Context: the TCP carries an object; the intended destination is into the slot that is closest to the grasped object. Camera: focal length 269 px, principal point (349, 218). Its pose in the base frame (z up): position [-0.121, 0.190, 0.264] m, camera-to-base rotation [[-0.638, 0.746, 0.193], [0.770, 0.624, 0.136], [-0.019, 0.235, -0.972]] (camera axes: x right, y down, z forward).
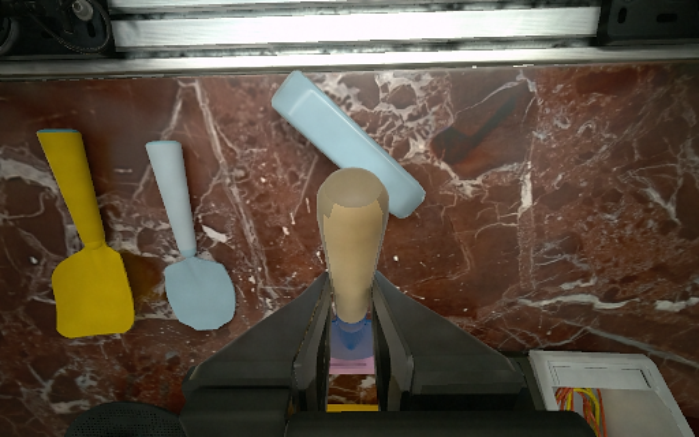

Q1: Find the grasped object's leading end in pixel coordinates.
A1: (350, 359)
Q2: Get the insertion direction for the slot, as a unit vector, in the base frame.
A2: [0.64, 0.54, -0.55]
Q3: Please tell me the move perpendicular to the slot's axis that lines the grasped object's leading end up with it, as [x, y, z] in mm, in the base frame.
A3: [0.3, -3.7, -3.3]
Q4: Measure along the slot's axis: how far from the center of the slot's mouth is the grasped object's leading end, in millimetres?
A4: Can't tell exactly when looking along the axis: roughly 3 to 33 mm. A side view would settle it.
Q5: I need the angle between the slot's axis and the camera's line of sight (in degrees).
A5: 15
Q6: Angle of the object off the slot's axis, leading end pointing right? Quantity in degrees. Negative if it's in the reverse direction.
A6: -1
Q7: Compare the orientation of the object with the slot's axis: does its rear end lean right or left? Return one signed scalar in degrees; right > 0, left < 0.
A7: +1
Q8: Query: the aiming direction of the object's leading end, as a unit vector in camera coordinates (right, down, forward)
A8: [0.00, 0.65, 0.76]
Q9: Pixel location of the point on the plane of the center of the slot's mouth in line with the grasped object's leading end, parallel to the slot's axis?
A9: (350, 368)
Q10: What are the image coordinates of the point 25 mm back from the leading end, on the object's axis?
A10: (350, 351)
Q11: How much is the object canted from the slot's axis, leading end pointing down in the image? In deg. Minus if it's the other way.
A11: -2
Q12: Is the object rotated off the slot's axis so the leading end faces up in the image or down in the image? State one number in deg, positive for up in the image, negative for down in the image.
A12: +2
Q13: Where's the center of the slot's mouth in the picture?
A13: (347, 364)
